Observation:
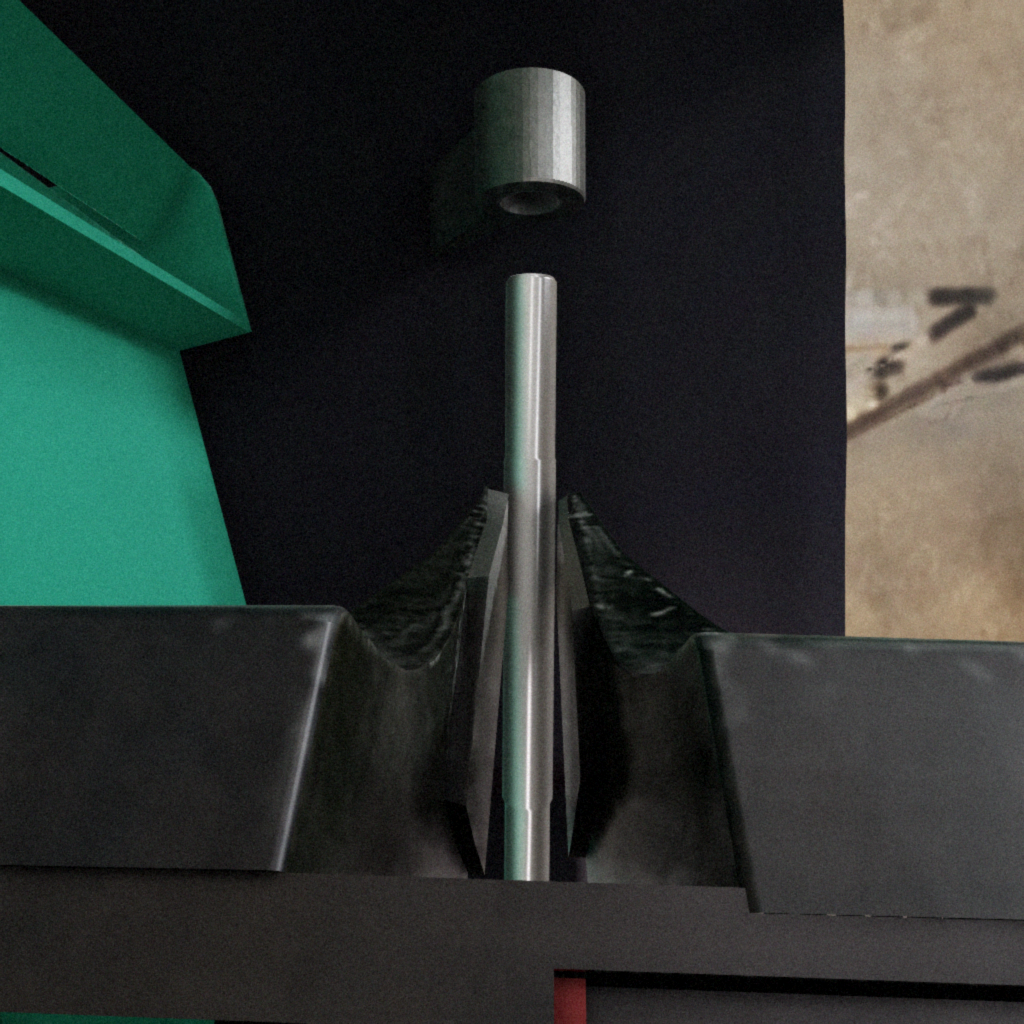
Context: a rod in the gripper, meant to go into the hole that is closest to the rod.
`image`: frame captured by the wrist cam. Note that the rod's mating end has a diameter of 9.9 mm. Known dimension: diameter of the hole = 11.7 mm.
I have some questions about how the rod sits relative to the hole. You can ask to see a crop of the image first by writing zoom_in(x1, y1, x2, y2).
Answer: zoom_in(390, 140, 750, 500)
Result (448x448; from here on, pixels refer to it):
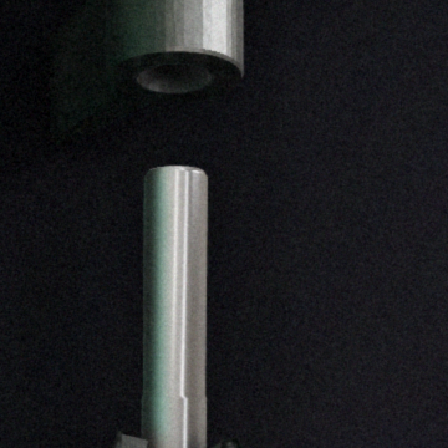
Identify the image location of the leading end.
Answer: (176, 171)
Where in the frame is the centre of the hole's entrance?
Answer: (174, 79)
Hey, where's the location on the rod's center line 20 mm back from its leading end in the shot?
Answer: (175, 301)
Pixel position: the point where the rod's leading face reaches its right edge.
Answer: (208, 171)
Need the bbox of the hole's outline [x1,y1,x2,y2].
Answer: [137, 64, 211, 92]
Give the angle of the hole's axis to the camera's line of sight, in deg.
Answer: 69
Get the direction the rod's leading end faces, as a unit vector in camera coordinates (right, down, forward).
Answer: [0.01, -1.00, -0.09]
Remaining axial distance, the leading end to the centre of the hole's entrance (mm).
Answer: 15.6 mm
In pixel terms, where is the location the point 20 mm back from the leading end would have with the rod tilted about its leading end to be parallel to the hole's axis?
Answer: (176, 300)
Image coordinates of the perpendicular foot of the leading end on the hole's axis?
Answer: (174, 178)
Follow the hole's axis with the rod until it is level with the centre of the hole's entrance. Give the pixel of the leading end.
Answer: (175, 70)
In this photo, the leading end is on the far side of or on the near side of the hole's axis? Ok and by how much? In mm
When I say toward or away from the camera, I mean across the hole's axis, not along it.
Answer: 3.5 mm to the near side
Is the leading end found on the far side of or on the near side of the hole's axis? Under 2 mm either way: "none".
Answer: near side
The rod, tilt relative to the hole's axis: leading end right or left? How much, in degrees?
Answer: 1° right
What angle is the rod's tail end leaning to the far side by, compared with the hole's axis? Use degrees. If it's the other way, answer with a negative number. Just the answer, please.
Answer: 4
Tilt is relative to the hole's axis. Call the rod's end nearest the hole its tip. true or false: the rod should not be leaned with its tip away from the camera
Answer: false
